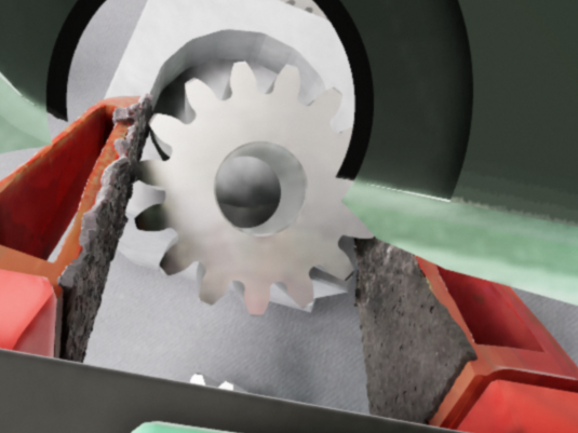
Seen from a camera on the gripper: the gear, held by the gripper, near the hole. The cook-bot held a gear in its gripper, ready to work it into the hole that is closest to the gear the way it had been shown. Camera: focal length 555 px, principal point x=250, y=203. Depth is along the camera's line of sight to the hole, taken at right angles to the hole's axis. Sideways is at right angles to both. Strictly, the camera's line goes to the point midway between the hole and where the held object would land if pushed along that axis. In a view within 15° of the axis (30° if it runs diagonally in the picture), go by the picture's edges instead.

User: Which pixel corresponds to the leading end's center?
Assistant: x=245, y=192
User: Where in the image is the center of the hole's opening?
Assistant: x=243, y=115
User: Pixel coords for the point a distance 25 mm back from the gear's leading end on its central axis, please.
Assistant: x=261, y=188
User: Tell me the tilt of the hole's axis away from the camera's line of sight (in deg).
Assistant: 23°
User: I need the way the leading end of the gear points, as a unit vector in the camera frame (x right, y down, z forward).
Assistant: [-0.12, 0.00, 0.99]
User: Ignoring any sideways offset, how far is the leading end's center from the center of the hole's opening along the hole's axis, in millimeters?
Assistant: 7.7 mm
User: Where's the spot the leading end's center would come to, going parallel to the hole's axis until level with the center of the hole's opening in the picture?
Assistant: x=239, y=200
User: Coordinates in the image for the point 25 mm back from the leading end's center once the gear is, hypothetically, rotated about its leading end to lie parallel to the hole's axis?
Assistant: x=268, y=156
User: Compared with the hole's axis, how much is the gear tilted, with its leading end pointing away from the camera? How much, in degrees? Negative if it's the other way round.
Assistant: 12
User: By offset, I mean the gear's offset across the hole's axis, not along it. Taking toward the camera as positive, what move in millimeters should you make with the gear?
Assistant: -18.6 mm
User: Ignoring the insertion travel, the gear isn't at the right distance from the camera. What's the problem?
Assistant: It's too close to the camera.
